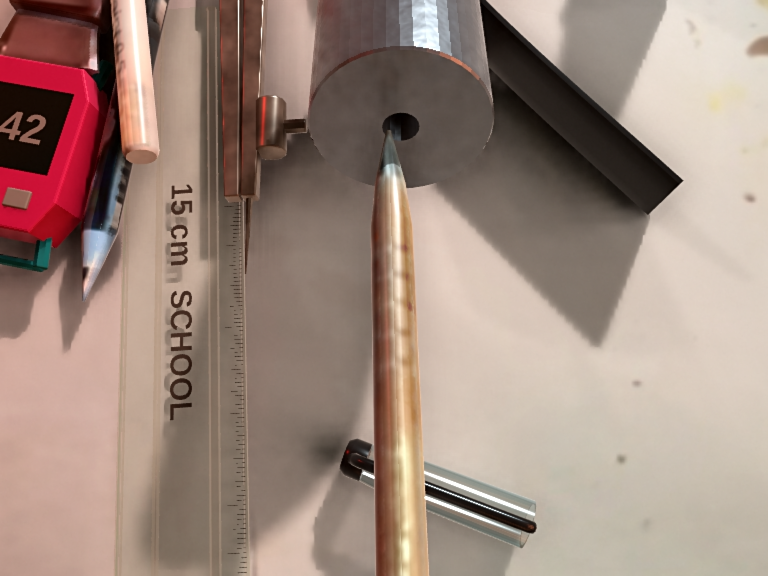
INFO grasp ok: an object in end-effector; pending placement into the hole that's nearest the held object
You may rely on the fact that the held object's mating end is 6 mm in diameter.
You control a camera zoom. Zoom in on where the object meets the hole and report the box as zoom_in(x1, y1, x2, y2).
zoom_in(260, 50, 440, 230)
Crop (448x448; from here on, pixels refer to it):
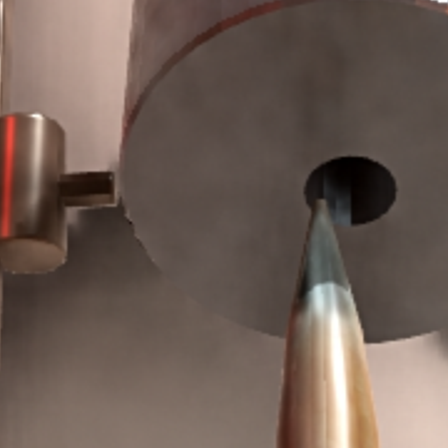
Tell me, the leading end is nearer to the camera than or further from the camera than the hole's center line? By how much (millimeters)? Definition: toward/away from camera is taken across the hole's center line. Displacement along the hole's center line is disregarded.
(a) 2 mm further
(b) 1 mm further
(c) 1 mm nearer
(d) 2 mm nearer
c
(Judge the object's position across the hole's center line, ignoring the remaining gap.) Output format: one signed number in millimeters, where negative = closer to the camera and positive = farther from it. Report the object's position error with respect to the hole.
-1
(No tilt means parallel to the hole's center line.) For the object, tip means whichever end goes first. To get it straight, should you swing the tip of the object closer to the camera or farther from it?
farther
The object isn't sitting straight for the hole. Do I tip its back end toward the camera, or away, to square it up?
Toward
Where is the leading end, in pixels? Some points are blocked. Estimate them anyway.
(319, 203)
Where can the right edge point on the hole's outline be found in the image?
(397, 190)
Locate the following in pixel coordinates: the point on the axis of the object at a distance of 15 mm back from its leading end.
(324, 364)
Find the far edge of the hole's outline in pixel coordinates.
(350, 226)
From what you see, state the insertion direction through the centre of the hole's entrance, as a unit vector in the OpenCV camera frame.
[0.00, -0.83, 0.55]
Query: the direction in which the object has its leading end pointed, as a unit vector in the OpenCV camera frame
[-0.02, -0.89, 0.45]
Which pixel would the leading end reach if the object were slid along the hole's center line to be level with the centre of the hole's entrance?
(319, 185)
